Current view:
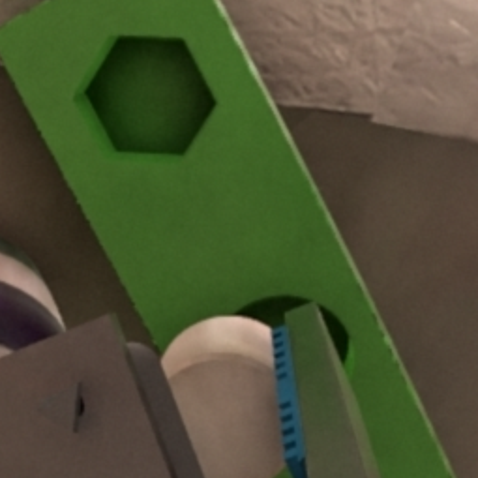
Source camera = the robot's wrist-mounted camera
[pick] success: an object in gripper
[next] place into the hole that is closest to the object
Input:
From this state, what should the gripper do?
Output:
Shift the object 11 mm right and 4 mm farther from the camera. Then push it straight in.
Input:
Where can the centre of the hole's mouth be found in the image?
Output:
(282, 362)
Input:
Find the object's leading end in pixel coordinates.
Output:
(228, 383)
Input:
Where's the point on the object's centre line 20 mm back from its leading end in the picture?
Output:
(220, 421)
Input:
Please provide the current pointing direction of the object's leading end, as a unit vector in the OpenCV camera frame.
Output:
[0.12, -0.20, 0.97]
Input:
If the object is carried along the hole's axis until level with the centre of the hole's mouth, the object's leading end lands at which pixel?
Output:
(233, 344)
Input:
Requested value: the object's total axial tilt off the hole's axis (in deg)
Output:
2°
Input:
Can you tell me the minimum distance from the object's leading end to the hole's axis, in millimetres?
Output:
11 mm
